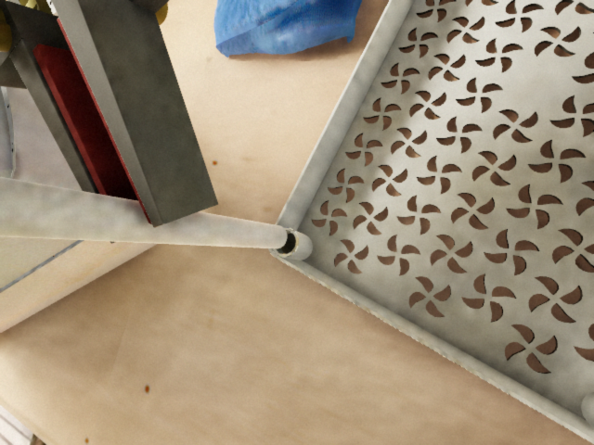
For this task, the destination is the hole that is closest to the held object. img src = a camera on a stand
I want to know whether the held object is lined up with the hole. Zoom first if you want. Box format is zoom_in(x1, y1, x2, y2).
zoom_in(230, 200, 330, 300)
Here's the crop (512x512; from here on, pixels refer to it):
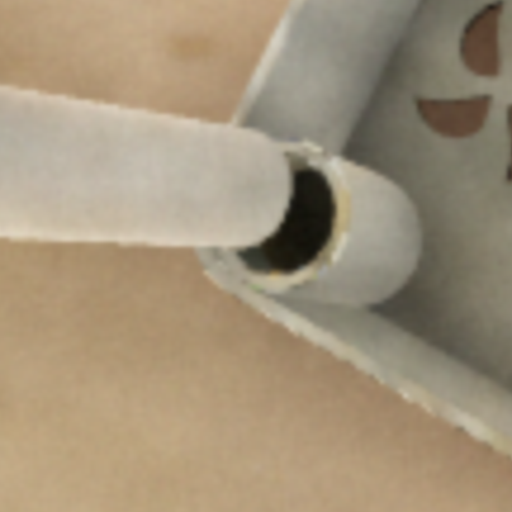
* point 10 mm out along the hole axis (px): (237, 201)

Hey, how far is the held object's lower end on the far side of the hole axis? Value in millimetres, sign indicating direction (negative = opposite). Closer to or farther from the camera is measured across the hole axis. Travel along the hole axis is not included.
3
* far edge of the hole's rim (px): (226, 196)
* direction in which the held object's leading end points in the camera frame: [0.49, 0.11, 0.86]

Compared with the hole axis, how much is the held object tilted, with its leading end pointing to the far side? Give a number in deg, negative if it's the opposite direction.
-7

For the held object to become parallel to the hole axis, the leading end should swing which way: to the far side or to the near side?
far side
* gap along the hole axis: 3 mm
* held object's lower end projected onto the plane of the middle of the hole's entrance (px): (255, 192)
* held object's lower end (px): (242, 188)
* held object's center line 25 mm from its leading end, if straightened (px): (122, 146)
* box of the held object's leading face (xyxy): [194, 129, 292, 247]
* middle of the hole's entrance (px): (277, 214)

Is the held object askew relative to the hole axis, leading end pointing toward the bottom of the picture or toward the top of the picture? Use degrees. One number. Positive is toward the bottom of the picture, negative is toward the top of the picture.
-7
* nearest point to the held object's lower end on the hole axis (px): (265, 210)
